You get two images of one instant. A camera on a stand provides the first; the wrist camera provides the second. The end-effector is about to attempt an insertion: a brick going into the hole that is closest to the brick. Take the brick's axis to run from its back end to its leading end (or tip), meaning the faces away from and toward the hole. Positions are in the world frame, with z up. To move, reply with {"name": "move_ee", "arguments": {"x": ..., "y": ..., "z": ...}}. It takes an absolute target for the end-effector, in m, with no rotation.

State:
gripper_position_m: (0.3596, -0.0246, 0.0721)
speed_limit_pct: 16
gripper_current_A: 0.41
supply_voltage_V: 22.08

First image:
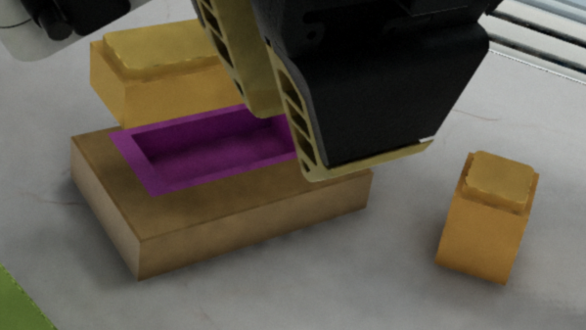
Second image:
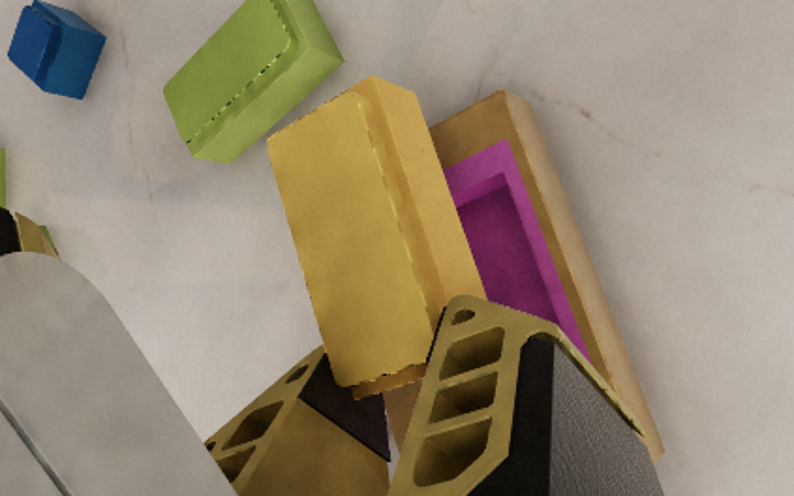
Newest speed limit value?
16%

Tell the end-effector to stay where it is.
{"name": "move_ee", "arguments": {"x": 0.3596, "y": -0.0246, "z": 0.0721}}
